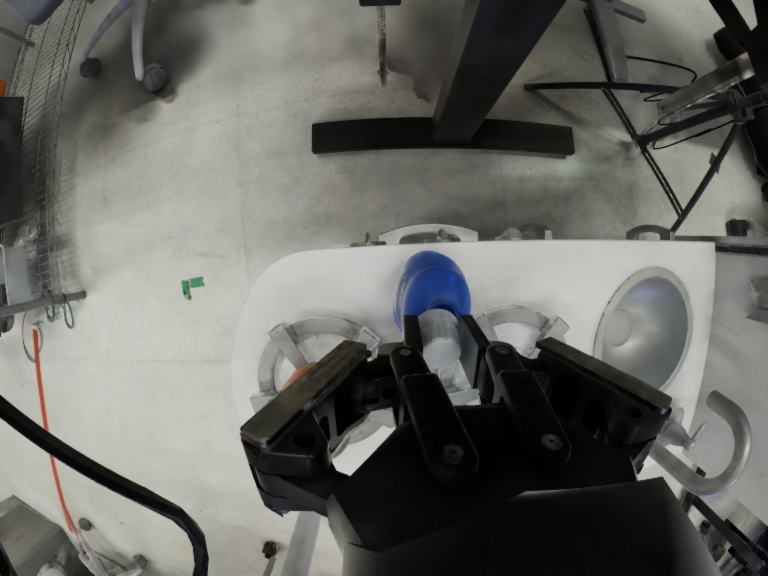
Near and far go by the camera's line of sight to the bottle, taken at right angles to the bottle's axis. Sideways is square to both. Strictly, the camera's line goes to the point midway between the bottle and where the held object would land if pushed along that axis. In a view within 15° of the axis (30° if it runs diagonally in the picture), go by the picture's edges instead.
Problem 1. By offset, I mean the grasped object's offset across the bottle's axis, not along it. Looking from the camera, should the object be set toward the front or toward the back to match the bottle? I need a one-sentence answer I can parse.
It should be set toward the front.

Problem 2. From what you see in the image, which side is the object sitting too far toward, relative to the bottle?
The left

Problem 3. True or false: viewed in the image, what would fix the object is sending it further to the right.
True

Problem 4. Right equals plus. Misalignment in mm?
-6.5 mm

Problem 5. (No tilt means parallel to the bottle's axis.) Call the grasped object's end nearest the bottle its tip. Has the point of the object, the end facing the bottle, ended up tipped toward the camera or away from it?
Toward the camera
